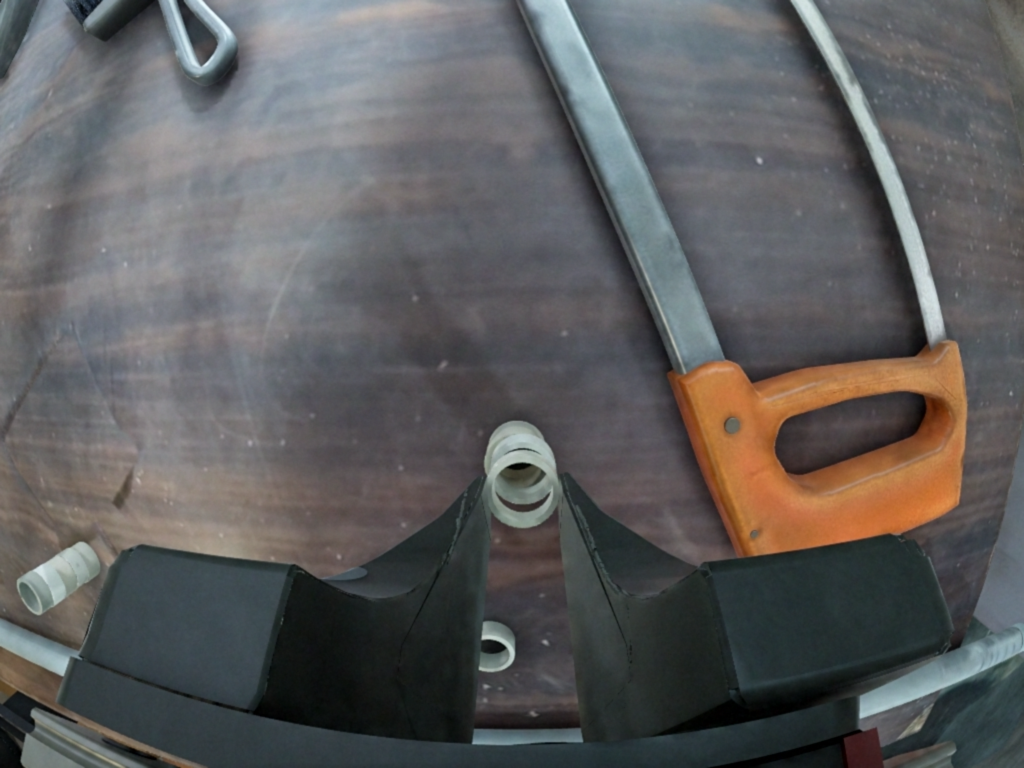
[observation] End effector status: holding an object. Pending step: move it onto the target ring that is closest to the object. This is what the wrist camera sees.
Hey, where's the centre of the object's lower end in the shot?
(523, 484)
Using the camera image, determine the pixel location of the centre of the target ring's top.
(522, 473)
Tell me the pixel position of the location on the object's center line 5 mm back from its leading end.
(522, 488)
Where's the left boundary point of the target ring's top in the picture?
(489, 473)
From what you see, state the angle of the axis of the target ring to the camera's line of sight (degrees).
20
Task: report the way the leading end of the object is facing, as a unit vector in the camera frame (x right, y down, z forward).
[0.04, -0.02, 1.00]
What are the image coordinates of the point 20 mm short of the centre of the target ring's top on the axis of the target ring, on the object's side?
(522, 498)
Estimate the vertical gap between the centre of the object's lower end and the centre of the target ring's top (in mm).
8
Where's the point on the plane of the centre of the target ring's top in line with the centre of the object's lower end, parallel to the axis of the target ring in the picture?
(523, 475)
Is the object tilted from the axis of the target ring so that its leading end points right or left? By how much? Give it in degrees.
1° right
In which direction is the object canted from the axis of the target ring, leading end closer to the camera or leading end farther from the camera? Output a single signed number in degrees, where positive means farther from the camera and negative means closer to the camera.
+9
